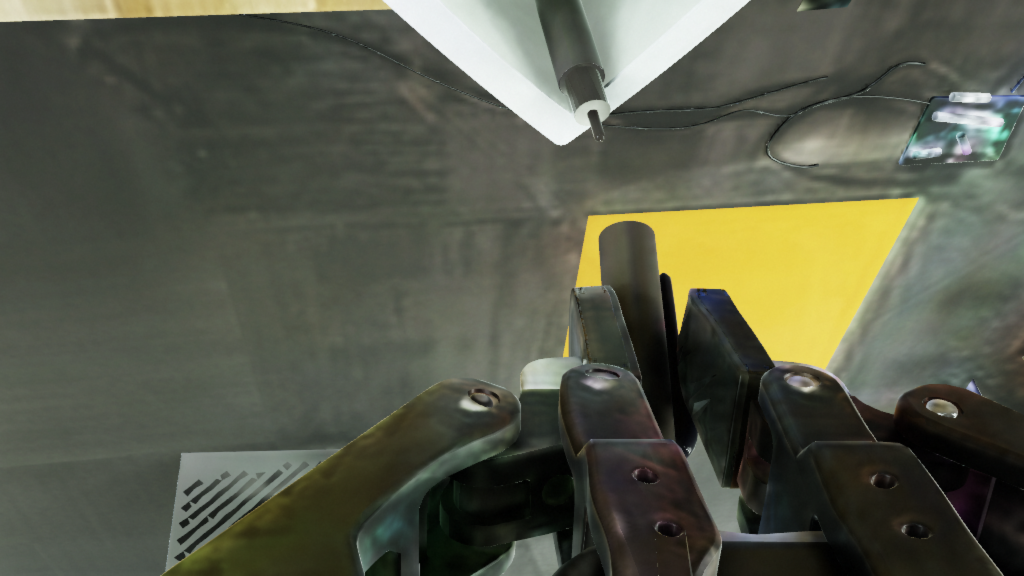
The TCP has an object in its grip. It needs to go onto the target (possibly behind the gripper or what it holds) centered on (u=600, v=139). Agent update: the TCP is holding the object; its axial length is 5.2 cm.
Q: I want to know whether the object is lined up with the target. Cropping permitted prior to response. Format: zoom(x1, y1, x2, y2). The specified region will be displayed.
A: zoom(470, 120, 740, 390)
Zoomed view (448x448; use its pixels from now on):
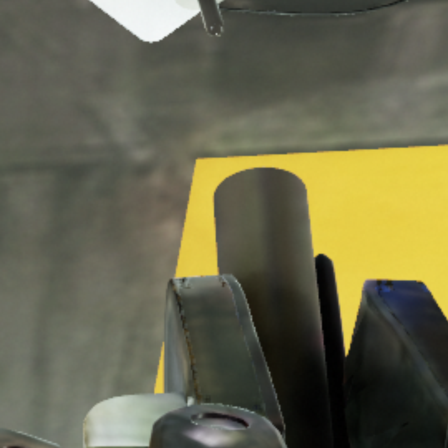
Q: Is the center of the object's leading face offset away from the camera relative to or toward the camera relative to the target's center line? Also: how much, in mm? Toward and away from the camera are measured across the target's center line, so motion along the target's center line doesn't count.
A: Away, 3.8 mm
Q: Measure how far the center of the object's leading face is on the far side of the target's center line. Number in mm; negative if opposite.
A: 3.8
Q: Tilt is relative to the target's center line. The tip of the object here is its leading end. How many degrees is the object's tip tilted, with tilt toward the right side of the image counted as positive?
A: 10°
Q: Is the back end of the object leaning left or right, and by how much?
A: Left, 10°
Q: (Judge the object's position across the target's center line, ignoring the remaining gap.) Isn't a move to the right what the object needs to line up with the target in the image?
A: Yes
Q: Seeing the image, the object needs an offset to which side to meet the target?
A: The right
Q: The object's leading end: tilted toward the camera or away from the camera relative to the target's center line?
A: Toward
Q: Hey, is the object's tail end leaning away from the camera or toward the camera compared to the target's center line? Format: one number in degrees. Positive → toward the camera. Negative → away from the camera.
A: -7
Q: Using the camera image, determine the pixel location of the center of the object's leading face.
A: [259, 193]
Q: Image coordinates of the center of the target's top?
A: [216, 32]
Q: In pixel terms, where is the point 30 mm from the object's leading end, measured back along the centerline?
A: [278, 394]
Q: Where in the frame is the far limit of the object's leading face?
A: [269, 218]
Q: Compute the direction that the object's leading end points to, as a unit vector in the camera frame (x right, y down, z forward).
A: [0.00, -0.84, 0.54]
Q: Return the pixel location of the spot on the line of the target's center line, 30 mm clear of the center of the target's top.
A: [264, 175]
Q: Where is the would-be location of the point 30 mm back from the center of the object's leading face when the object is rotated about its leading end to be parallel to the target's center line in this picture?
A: [316, 369]
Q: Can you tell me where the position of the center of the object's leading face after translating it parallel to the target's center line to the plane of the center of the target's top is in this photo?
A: [214, 54]
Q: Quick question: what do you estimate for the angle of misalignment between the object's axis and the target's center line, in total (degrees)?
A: 12 deg
